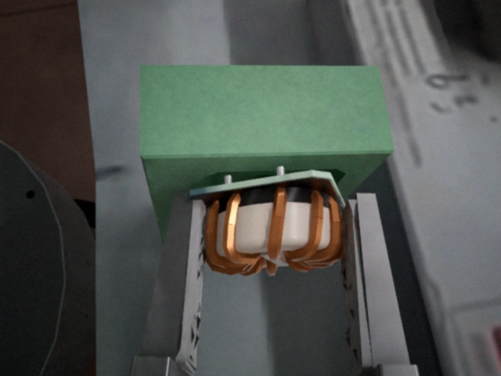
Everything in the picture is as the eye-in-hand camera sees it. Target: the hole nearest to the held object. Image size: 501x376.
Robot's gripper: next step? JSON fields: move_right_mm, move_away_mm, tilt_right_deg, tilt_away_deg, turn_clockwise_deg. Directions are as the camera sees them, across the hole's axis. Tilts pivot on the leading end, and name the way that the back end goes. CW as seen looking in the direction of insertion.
{"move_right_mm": -0.6, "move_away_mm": 12.0, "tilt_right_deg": 1, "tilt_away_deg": 0, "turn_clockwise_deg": 25}
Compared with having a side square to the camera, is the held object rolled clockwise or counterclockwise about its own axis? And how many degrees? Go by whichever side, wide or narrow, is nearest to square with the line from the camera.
14 degrees counterclockwise
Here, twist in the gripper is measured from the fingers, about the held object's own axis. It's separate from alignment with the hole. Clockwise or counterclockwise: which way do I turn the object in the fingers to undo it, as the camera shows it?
clockwise
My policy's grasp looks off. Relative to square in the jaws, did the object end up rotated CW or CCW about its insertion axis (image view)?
CCW
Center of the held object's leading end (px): x=268, y=187
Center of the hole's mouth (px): x=267, y=193
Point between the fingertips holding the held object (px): x=274, y=211
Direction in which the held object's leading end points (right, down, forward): [-0.06, -0.95, 0.32]
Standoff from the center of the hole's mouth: 2 mm
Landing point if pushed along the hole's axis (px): x=268, y=179
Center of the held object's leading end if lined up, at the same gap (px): x=267, y=200
